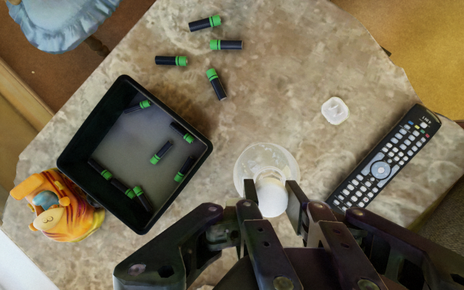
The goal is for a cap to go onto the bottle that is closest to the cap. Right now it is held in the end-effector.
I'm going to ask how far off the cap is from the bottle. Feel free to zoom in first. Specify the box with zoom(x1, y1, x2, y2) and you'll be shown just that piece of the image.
zoom(210, 120, 310, 220)
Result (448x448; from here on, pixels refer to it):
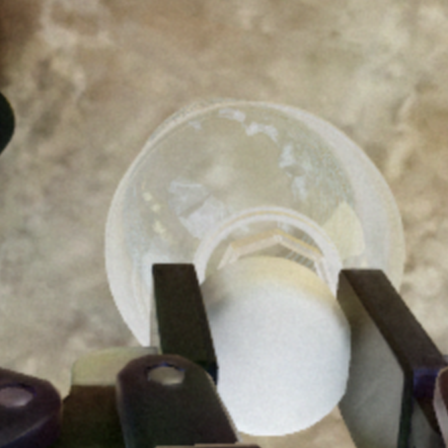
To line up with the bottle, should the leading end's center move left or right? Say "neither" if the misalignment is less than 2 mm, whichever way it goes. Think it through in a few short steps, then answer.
Leading end at [261, 333], bottle at [275, 298]
Gap along the axis ≈ 5.7 mm
Pushed straight on, it lands at [258, 325]
Its miss has a component of 16.7 px left
Scale that way ≈ 5.96 px/mm
Offset = 16.7 / 5.96 = 2.8 mm
So: Right
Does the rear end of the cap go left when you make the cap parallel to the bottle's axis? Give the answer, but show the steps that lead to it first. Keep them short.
Leading end at [261, 333]
10 mm back along its center line: [271, 360]
If it were straight, that would be at [266, 349]
The difference has a component of 5.1 px right
At about 6.54 px/mm, that's 5.1 / 6.54 = 0.8 mm
Its rear end leans asin(0.8 / 10) = 5° that way, so its leading end points left
So: Yes
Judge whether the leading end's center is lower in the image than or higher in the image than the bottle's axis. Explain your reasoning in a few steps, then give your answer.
Leading end at [261, 333], bottle at [275, 298]
Gap along the axis ≈ 5.7 mm
Pushed straight on, it lands at [258, 325]
Its miss has a component of 26.8 px down in the image
Scale that way ≈ 5.87 px/mm
Offset = 26.8 / 5.87 = 4.6 mm
So: Lower
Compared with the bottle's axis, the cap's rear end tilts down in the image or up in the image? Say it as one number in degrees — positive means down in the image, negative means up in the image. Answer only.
10
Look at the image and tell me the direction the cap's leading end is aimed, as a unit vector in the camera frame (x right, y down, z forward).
[-0.01, -0.20, 0.98]
